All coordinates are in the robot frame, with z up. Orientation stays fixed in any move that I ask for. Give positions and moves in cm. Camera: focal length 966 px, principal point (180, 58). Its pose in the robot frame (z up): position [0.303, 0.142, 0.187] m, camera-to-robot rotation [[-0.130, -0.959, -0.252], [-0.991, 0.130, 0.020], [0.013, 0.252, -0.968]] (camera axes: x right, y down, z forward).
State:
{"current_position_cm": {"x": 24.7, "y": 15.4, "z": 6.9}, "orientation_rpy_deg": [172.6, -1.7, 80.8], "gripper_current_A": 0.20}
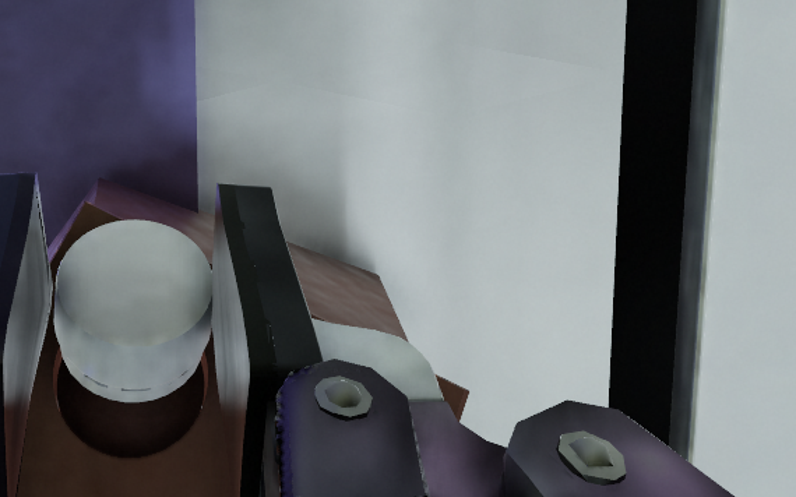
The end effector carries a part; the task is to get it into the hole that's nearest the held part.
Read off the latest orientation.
[172.6, -1.7, 80.8]

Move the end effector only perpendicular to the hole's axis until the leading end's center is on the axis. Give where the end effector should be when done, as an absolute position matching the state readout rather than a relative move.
{"x": 24.4, "y": 15.5, "z": 7.2}
